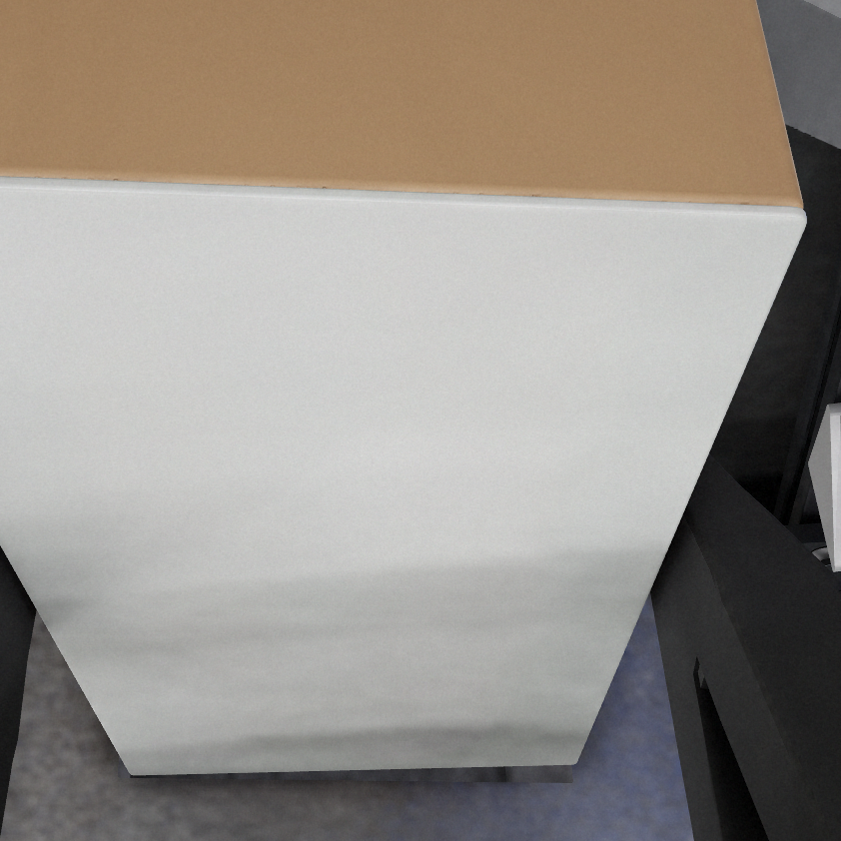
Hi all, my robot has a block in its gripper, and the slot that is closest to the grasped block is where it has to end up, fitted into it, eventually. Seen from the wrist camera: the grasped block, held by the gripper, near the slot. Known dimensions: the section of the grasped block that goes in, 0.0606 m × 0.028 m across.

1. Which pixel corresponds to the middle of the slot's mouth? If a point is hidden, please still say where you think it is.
(350, 676)
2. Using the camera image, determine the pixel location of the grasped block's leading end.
(353, 673)
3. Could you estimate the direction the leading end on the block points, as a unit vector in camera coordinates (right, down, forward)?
[-0.04, 0.48, 0.88]
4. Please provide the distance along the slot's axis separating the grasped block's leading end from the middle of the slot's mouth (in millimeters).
5.7
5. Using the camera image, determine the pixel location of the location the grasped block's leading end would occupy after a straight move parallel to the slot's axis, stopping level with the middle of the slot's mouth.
(348, 688)
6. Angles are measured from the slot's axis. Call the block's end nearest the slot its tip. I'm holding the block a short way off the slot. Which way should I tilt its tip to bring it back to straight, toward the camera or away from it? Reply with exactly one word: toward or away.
toward
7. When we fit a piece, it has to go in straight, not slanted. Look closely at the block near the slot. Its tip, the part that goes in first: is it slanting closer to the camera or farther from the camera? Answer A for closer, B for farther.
B
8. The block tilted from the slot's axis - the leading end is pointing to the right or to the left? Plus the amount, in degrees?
7 degrees right
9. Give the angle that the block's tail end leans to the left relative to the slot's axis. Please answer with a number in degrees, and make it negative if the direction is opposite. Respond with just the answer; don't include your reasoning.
7
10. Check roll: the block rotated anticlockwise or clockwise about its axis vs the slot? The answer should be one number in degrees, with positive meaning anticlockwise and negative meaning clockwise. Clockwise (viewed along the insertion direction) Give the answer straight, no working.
0
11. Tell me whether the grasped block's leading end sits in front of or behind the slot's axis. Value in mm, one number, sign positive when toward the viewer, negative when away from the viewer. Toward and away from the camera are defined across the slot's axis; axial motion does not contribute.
1.7
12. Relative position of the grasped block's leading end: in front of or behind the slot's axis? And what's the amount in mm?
1.7 mm in front
